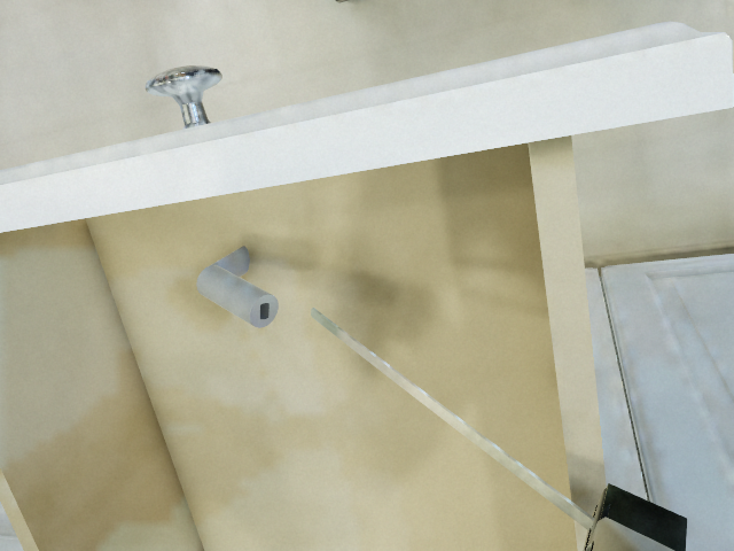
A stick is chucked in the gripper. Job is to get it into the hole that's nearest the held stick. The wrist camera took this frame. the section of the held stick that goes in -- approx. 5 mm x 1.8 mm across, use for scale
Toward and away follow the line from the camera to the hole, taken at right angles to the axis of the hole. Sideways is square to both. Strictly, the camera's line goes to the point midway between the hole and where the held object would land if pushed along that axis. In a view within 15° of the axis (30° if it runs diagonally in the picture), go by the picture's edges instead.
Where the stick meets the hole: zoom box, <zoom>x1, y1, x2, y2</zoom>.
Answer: <zoom>230, 230, 380, 380</zoom>
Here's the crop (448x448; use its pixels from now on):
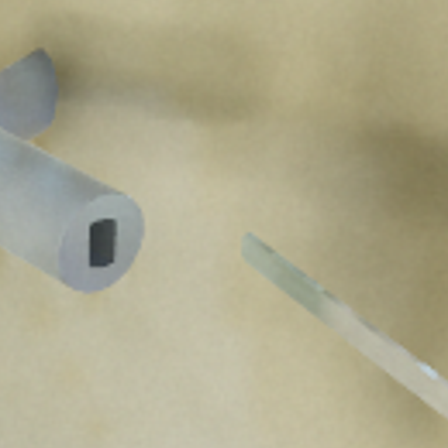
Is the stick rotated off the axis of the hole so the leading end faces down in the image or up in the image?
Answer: up
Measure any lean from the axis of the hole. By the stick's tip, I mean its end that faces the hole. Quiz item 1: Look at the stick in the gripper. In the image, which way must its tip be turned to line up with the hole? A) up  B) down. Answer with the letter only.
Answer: B
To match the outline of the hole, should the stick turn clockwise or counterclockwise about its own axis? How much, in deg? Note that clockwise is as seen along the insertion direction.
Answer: Hard to tell from this view: somewhere between 31° clockwise and 4° counterclockwise. I'd look again from closer, or from another side.
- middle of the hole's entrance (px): (102, 243)
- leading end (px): (245, 244)
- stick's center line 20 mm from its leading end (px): (334, 312)
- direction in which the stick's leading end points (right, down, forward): [-0.66, -0.41, 0.63]
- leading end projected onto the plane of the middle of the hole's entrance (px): (125, 182)
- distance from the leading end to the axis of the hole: 9.9 mm
